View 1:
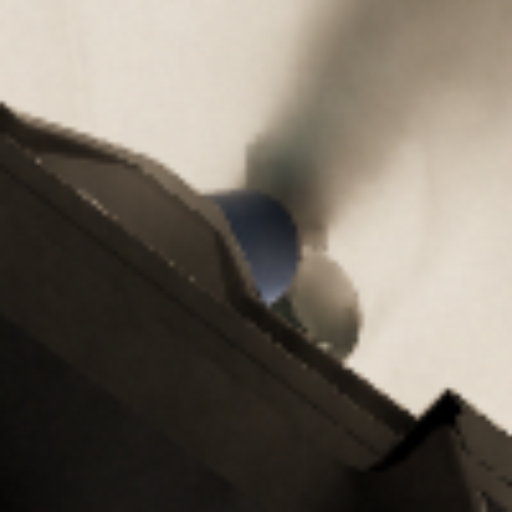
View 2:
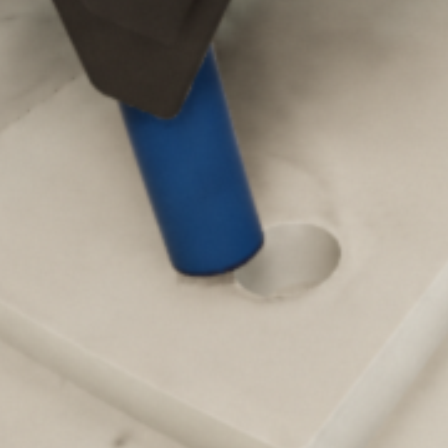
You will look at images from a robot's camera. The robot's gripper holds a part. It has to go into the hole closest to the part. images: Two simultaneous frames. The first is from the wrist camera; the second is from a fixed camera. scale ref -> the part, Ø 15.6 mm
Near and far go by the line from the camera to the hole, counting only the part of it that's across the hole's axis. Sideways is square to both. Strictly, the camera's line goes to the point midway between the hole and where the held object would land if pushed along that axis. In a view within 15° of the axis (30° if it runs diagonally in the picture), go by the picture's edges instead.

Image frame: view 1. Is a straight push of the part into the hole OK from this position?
No. Tilt the part's tail end 5° down in the image and 7° away from the camera, pivoting on its leading end. Shift the part 10 mm down in the image and 2 mm toward the camera. Then push it straight in.
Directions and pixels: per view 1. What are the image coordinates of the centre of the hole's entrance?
(302, 310)
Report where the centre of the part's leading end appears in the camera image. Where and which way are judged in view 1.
(248, 248)
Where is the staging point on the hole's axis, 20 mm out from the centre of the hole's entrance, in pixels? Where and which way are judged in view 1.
(235, 348)
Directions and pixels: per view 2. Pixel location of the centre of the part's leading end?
(217, 250)
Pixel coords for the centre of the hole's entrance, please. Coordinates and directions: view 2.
(286, 257)
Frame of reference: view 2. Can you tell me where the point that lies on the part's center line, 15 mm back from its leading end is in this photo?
(192, 167)
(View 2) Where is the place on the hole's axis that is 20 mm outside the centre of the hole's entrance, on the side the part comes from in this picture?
(262, 155)
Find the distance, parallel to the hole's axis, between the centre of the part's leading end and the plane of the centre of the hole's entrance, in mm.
2 mm
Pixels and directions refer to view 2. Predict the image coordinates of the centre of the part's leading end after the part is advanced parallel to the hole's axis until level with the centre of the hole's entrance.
(221, 261)
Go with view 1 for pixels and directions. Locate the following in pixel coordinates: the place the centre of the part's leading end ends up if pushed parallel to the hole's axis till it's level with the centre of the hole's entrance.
(256, 244)
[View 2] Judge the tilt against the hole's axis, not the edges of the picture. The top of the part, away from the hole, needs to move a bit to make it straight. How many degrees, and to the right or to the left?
2° to the right
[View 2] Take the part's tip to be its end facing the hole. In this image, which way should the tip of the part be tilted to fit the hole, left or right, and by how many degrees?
Left, 2 degrees
